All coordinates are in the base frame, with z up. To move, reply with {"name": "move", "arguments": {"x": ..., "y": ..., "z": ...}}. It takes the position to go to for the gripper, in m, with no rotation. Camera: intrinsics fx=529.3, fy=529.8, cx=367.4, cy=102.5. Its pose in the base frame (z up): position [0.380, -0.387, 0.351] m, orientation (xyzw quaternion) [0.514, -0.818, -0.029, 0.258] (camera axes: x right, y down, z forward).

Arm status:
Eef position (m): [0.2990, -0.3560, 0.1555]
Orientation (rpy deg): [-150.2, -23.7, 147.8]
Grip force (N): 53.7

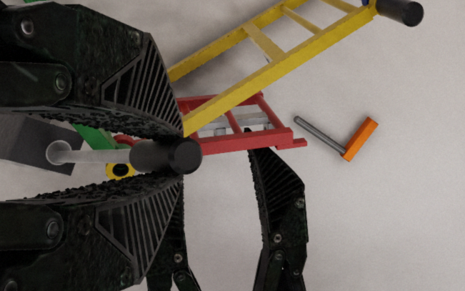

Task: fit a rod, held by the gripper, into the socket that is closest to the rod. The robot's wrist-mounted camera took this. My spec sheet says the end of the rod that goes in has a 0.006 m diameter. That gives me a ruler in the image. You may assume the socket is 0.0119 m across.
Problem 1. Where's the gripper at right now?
[0.2990, -0.3560, 0.1555]
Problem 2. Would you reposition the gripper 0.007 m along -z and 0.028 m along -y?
{"name": "move", "arguments": {"x": 0.2990, "y": -0.3840, "z": 0.1485}}
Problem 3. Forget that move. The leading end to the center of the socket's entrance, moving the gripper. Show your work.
Now at [0.2990, -0.3560, 0.1555]
Move by [0.0000, -0.0022, -0.0027]
x: 0.2990 + 0.0000 = 0.2990
y: -0.3560 - 0.0022 = -0.3582
z: 0.1555 - 0.0027 = 0.1528
=> {"name": "move", "arguments": {"x": 0.2990, "y": -0.3582, "z": 0.1528}}
